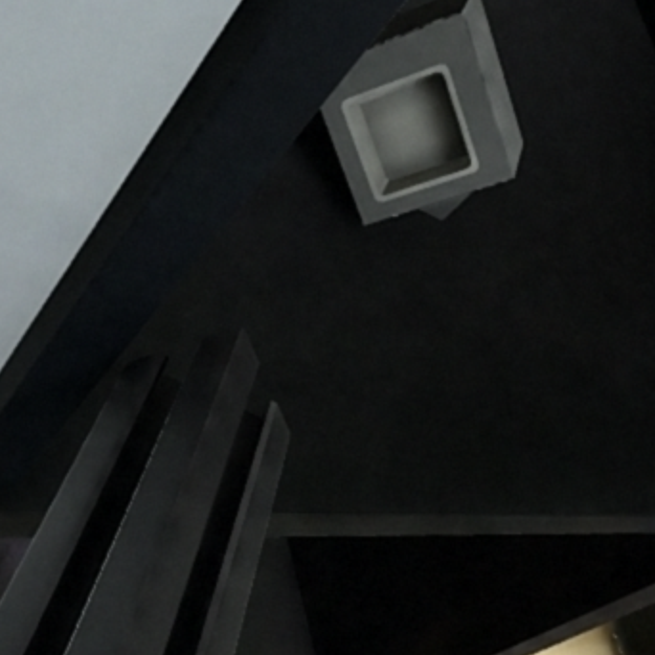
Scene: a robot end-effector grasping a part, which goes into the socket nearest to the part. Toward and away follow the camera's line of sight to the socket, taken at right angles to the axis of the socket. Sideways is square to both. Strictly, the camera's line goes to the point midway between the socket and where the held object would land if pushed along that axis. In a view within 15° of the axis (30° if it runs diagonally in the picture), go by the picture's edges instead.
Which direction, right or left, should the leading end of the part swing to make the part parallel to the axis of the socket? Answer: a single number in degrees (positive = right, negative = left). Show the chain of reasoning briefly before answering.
Leading end at (208, 401)
50 mm back along its center line: (147, 558)
If it were straight, that would be at (115, 563)
The difference has a component of 26.7 px right
At about 6.4 px/mm, that's 26.7 / 6.4 = 4.2 mm
Its back end leans asin(4.2 / 50) = 5° that way, so its leading end points left
Answer: 5
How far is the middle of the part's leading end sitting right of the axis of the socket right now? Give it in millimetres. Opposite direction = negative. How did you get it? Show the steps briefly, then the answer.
Leading end at (208, 401), socket at (409, 136)
Gap along the axis ≈ 162.7 mm
Pushed straight in, it lands at (369, 120)
Its miss has a component of 42.9 px left
Scale that way ≈ 3.4 px/mm
Offset = 42.9 / 3.4 = 12.6 mm
Answer: -12.6
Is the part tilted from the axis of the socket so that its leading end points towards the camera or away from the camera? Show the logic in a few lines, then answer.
If it were straight, the part would be seen about 36° from end-on
It's seen about 31° from end-on
Its back end leans 36 - 31 = 5° towards the camera, so its leading end points away from the camera
Answer: away
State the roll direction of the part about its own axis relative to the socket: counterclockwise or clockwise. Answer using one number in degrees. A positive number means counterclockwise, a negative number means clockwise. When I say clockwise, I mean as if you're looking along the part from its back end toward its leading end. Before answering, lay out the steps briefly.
Across its leading end, its midline runs from (150, 419) to (268, 383)
Matched to the socket, that would run from (150, 419) to (268, 382)
So it's rolled about 1° clockwise
Answer: -1
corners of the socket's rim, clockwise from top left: (346, 105), (442, 69), (473, 166), (380, 197)
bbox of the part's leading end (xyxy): [122, 324, 292, 471]
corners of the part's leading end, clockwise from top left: (122, 363), (242, 324), (292, 439), (176, 471)
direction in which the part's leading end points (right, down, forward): [0.19, -0.58, 0.79]
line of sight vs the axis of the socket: 20 degrees
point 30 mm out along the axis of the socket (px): (392, 173)
